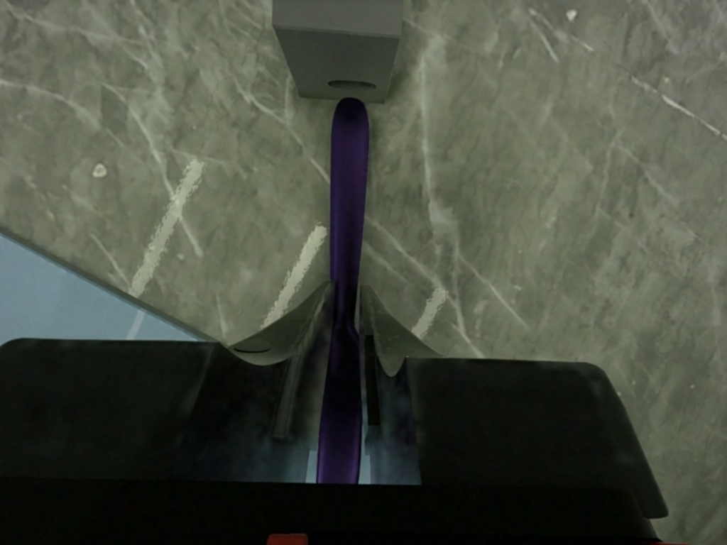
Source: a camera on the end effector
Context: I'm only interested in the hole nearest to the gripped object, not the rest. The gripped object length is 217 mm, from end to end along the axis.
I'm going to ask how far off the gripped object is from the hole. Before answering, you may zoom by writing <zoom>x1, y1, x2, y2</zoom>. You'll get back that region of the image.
<zoom>230, 50, 430, 250</zoom>
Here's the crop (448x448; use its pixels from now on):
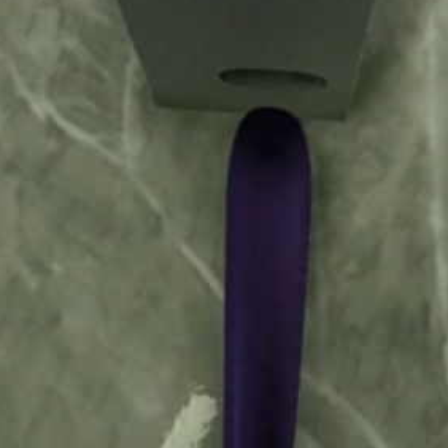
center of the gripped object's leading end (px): [271, 109]
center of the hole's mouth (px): [273, 80]
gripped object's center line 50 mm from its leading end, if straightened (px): [258, 359]
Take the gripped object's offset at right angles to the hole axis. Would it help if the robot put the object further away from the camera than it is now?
Yes
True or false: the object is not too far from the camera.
True
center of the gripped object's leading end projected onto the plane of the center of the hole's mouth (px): [273, 70]
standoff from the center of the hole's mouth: 8 mm
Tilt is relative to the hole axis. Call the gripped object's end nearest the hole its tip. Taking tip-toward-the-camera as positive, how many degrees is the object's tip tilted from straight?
-8 degrees
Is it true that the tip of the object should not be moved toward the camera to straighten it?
No
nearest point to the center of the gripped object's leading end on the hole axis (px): [271, 117]
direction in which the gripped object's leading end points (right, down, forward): [0.04, -1.00, 0.03]
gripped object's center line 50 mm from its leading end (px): [260, 355]
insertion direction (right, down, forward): [0.06, -0.99, -0.11]
